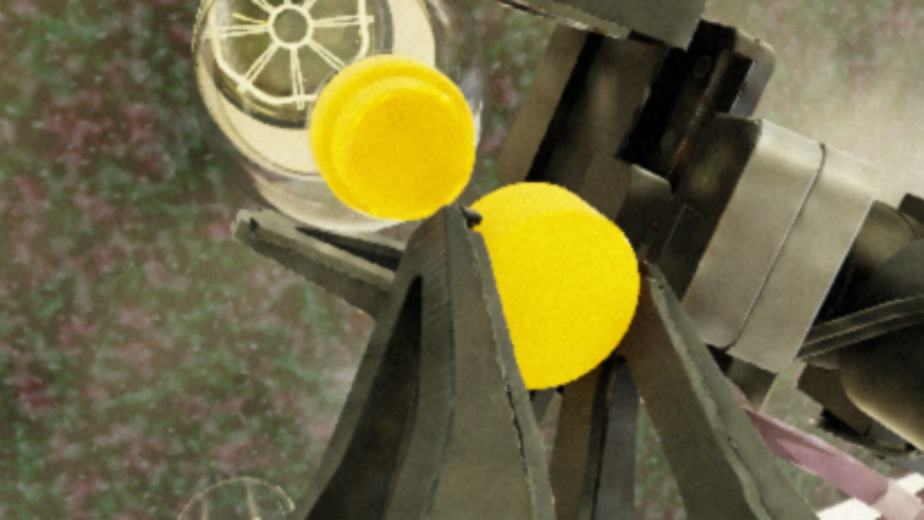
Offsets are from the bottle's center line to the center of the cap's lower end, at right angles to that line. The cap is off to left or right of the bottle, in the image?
Right
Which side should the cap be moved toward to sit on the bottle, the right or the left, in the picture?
left
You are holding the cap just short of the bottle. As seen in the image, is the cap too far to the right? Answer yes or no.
Yes
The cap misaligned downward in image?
Yes
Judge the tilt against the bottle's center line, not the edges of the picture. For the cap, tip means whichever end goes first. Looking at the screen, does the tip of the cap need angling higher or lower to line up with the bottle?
Lower
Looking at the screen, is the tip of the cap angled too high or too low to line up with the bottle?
Too high
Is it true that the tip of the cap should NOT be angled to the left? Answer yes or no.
yes
